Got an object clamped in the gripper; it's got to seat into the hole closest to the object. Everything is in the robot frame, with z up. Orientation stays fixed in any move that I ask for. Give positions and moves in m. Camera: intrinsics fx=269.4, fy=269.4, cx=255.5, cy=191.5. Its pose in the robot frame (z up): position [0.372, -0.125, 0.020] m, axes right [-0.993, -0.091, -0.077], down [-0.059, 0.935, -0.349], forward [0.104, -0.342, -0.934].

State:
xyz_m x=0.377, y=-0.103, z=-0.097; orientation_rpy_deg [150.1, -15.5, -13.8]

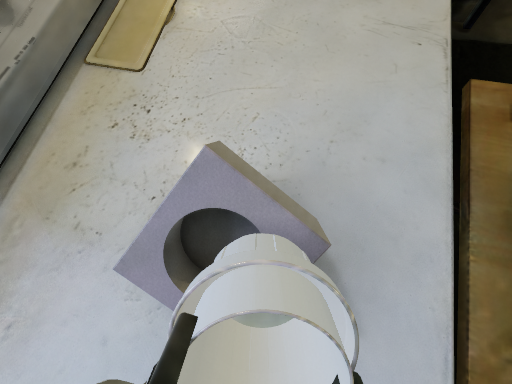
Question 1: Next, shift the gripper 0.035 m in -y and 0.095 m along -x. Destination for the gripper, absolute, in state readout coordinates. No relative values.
x=0.282, y=-0.138, z=-0.097
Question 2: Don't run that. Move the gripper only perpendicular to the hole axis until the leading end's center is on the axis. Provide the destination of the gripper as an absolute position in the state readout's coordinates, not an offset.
x=0.409, y=-0.097, z=-0.098
